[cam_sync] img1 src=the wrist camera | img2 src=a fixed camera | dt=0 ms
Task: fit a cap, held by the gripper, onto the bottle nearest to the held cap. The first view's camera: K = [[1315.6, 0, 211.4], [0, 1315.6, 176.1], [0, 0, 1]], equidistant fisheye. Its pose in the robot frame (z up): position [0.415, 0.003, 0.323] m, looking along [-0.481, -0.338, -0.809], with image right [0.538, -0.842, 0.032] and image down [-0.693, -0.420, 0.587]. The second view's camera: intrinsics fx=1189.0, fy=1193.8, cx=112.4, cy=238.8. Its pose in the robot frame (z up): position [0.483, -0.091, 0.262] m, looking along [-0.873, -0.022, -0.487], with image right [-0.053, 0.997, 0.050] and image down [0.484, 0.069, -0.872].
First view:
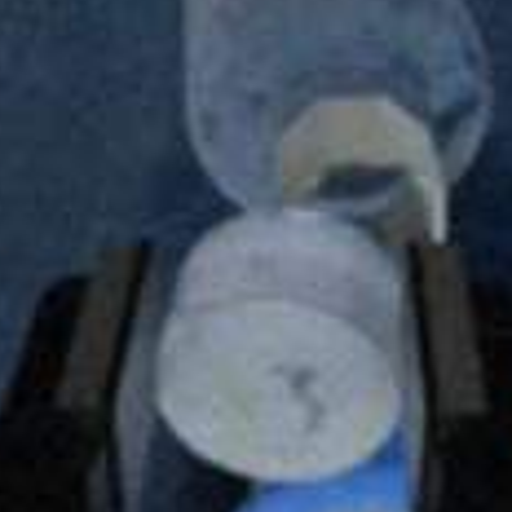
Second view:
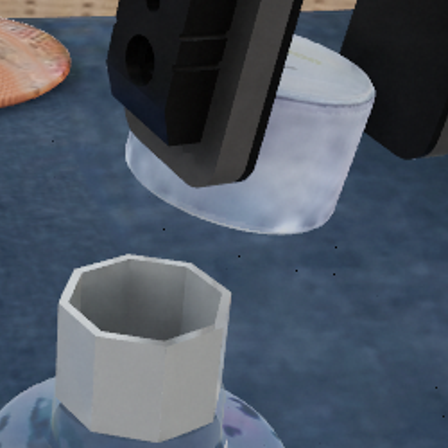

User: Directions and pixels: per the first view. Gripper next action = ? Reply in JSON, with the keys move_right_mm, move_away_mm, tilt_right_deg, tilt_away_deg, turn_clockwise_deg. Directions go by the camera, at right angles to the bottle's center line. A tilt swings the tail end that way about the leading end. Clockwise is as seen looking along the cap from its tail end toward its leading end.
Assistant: {"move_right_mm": 12.1, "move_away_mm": 3.1, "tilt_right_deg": 10, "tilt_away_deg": 6, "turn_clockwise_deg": 0}
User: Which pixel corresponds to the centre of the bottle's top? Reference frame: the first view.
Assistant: [362, 228]
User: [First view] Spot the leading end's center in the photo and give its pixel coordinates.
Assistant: [292, 300]
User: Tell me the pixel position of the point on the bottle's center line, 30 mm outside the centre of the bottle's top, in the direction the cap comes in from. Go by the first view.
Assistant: [388, 362]
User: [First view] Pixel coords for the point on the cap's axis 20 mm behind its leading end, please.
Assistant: [276, 390]
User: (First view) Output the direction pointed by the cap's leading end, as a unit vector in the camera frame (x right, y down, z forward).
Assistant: [0.15, -0.52, 0.84]
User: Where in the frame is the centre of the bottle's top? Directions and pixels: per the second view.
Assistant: [147, 296]
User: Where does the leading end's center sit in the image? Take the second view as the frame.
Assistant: [227, 184]
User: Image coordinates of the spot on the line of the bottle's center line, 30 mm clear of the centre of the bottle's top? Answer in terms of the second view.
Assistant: [160, 119]
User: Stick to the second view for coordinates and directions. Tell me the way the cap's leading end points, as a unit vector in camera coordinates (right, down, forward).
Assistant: [-0.24, 0.86, 0.44]
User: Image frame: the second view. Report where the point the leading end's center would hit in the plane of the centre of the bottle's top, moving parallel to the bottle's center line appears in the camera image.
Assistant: [216, 281]
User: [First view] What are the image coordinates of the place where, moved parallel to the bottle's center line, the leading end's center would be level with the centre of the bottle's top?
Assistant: [283, 225]
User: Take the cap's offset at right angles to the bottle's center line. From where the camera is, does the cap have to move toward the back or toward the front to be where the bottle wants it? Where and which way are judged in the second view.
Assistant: front
